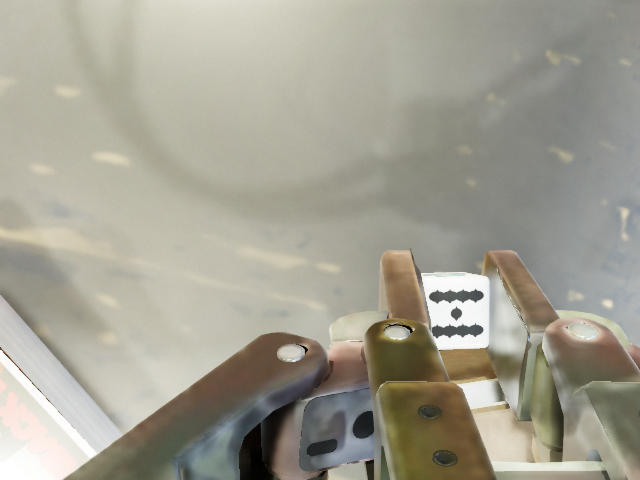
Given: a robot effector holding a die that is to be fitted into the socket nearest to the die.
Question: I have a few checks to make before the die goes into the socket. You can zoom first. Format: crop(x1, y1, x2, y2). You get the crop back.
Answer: crop(350, 240, 580, 470)
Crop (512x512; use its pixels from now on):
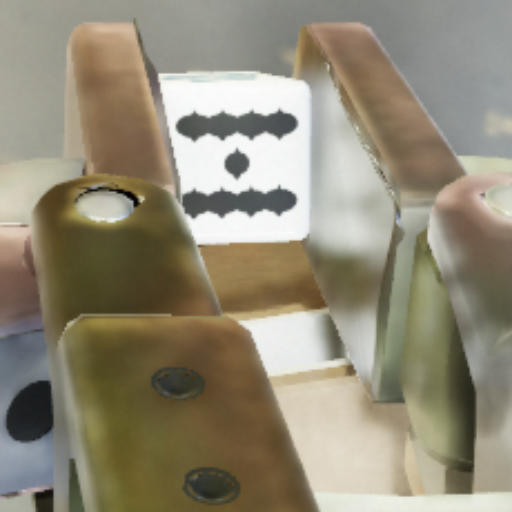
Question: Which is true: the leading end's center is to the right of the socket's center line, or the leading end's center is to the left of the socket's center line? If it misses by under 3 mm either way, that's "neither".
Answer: left
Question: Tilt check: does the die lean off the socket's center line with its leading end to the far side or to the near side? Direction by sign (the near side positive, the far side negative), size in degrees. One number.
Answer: 2
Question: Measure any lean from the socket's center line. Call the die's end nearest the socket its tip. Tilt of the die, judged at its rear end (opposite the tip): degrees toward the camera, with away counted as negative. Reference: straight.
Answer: -2°
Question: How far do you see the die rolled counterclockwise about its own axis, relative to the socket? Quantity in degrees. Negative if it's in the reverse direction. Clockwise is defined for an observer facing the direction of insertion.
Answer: 9
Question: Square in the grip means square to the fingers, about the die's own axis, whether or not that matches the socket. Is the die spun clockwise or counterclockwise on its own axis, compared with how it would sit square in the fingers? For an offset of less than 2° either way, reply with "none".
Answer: counterclockwise
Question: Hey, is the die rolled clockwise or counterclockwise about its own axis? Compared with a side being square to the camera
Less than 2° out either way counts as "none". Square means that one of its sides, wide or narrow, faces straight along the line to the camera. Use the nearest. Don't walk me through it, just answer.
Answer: counterclockwise
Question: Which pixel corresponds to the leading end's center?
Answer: (211, 231)
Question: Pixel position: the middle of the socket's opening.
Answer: (271, 344)
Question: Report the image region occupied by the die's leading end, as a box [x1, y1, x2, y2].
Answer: [117, 217, 314, 247]
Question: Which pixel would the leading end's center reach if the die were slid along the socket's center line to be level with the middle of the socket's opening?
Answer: (230, 350)
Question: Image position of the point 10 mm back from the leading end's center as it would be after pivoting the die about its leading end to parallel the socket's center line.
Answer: (196, 135)
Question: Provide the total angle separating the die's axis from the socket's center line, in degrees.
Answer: 9°
